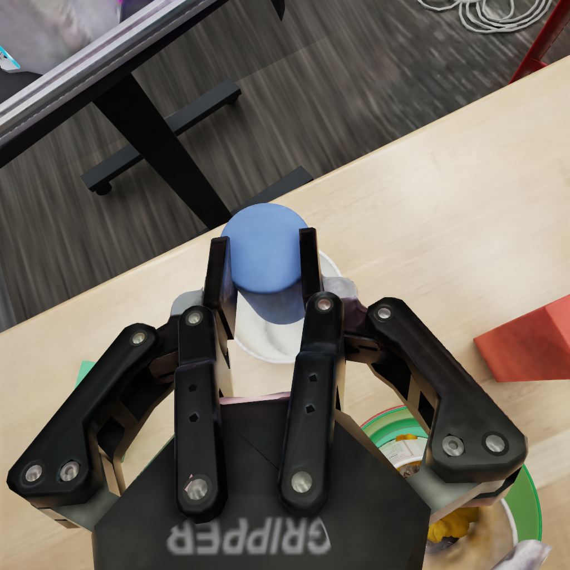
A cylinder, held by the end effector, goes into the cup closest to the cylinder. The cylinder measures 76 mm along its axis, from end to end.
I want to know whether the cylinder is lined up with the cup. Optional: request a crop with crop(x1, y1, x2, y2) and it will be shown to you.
crop(200, 200, 440, 440)
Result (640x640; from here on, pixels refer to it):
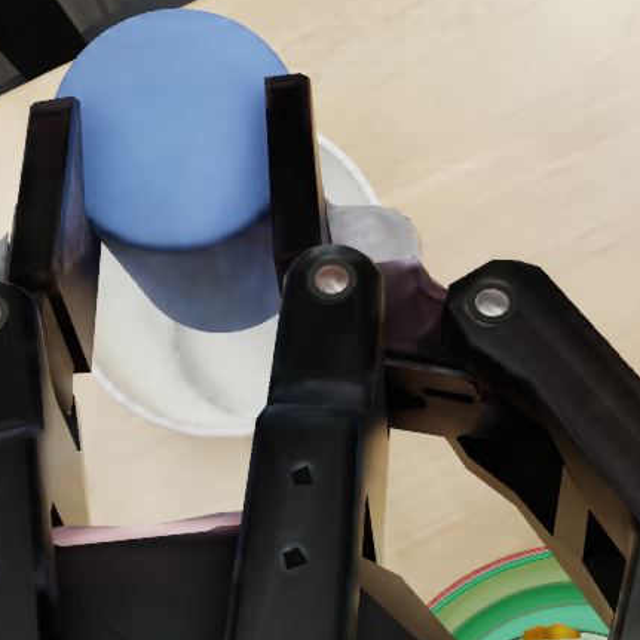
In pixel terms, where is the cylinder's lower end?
[222, 242]
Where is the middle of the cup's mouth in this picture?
[223, 268]
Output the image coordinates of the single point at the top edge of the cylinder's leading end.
[222, 154]
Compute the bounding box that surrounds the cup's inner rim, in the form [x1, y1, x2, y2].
[70, 117, 382, 427]
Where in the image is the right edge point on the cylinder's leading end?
[315, 240]
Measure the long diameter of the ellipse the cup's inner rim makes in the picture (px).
318 px
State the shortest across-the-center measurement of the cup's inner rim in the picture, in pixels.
304 px
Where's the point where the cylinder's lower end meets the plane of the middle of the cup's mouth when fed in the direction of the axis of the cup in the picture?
[245, 274]
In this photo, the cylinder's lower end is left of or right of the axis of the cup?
Right
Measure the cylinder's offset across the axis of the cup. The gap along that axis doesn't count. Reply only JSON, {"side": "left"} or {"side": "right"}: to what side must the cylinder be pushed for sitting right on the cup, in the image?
{"side": "left"}
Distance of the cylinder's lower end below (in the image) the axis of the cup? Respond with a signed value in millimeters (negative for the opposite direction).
+2
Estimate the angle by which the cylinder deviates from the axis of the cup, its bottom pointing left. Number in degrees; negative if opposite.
+3
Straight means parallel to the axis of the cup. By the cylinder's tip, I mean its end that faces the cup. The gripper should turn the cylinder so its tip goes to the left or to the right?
So the tip goes to the right.
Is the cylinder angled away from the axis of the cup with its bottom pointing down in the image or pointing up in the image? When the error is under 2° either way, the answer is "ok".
ok
